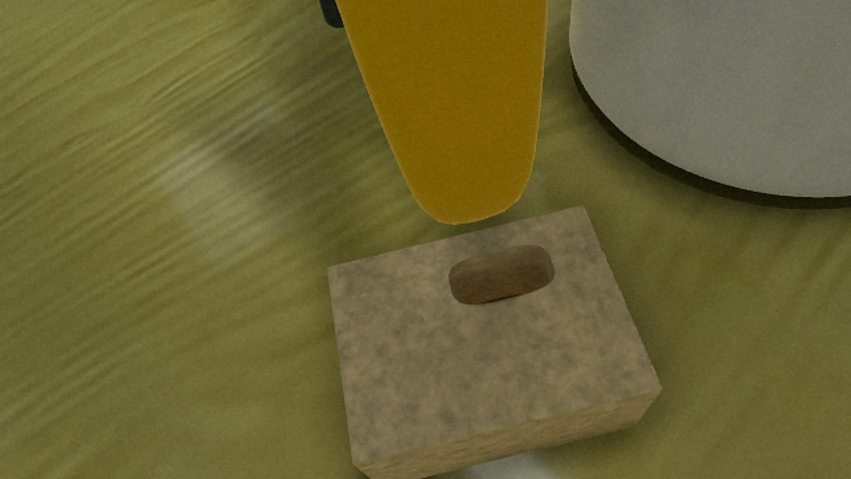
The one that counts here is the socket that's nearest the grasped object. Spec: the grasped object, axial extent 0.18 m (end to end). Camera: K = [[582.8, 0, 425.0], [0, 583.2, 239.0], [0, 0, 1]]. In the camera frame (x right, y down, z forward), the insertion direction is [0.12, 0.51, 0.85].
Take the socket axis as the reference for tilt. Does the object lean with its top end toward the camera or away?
away

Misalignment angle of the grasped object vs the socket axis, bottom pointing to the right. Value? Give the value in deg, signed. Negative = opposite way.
2

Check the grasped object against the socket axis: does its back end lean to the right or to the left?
left

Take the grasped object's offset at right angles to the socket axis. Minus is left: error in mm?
-4.0 mm

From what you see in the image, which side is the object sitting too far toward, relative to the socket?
The left

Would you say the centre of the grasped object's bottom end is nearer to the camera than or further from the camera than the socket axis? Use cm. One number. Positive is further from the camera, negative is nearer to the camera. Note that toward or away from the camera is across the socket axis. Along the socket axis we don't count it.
-0.51

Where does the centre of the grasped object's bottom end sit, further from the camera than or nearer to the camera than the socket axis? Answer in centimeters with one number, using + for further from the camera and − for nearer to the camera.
-0.51

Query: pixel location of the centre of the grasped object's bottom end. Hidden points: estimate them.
(475, 210)

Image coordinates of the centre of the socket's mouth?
(501, 274)

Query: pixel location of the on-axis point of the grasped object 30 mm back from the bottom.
(453, 65)

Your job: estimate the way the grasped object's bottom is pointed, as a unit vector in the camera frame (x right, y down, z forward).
[0.16, 0.54, 0.83]

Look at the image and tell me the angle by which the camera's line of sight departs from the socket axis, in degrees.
27°

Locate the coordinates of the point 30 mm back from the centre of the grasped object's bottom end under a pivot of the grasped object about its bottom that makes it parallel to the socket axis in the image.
(463, 70)

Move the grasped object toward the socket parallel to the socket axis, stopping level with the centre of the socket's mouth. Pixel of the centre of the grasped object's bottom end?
(483, 296)
